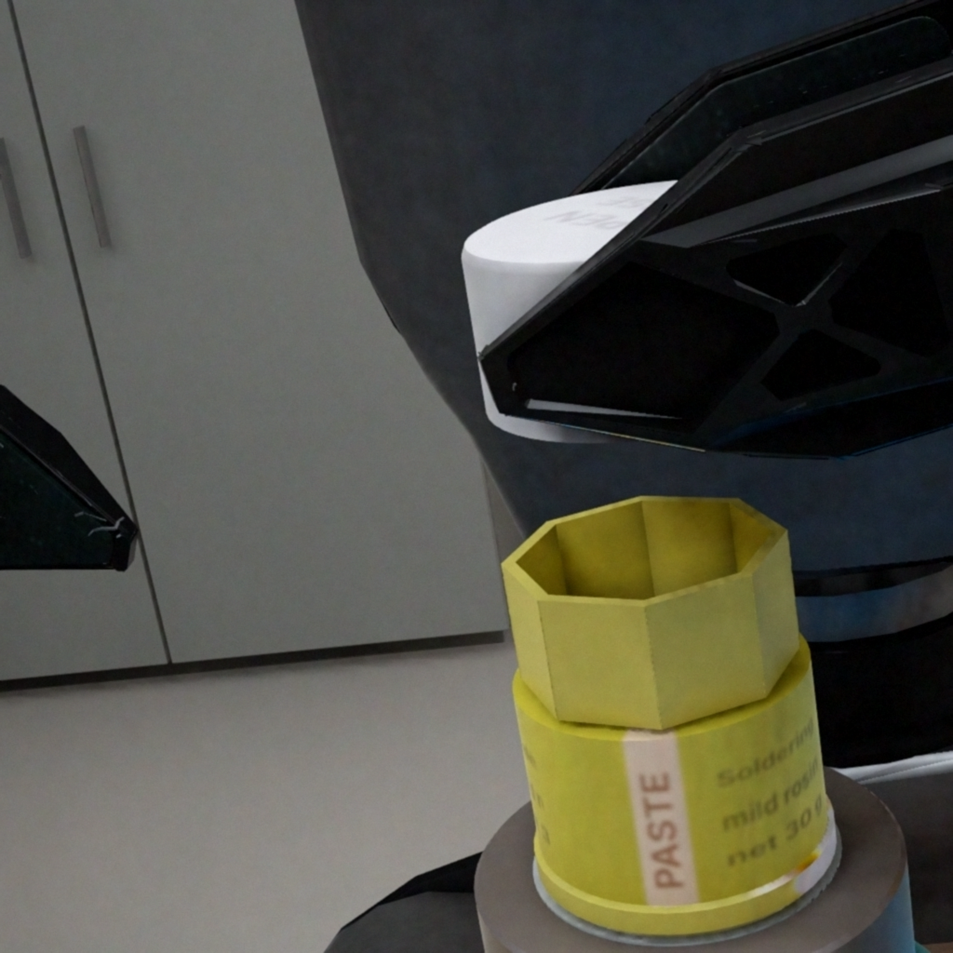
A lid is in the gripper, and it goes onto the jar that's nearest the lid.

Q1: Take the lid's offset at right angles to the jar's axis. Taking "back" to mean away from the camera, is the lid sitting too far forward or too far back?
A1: too far forward
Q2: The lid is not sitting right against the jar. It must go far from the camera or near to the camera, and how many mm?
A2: Far from the camera, by 4.4 mm.
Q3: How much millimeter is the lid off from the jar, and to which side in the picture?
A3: 3.6 mm to the right
